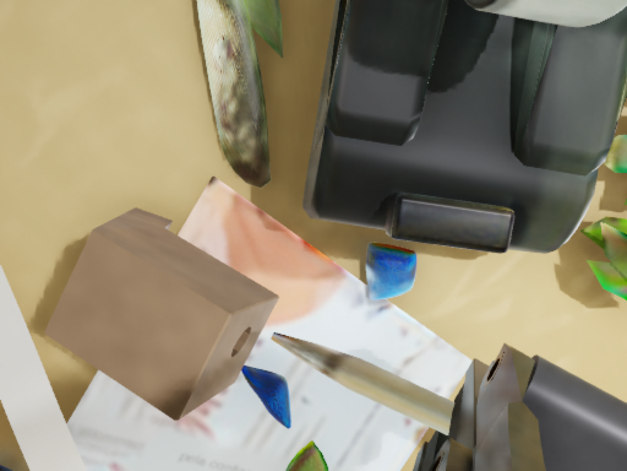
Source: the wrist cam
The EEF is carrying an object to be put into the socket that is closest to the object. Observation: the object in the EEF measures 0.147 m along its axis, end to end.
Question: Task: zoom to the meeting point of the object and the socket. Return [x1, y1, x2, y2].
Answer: [180, 210, 370, 400]
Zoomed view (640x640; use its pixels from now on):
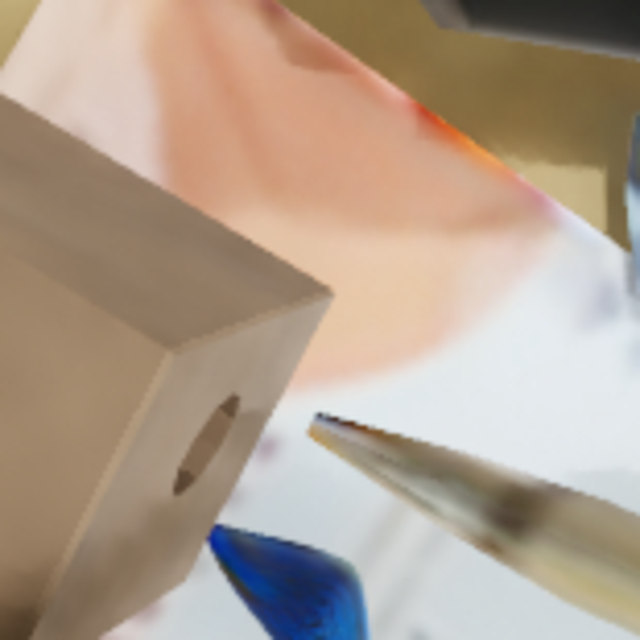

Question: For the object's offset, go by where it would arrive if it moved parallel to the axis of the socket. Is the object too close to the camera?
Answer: Yes.

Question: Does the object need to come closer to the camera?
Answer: No.

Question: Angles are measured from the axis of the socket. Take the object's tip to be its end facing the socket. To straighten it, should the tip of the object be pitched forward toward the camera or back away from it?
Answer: The tip should be pitched back away from the camera.

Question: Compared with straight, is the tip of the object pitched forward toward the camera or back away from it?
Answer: The tip is pitched forward toward the camera.
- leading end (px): (311, 423)
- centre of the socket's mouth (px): (206, 444)
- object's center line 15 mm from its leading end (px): (492, 507)
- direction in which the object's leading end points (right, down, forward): [-0.90, -0.43, -0.02]
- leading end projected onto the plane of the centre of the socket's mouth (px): (226, 371)
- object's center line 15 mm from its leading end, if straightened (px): (483, 527)
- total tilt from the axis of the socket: 14°
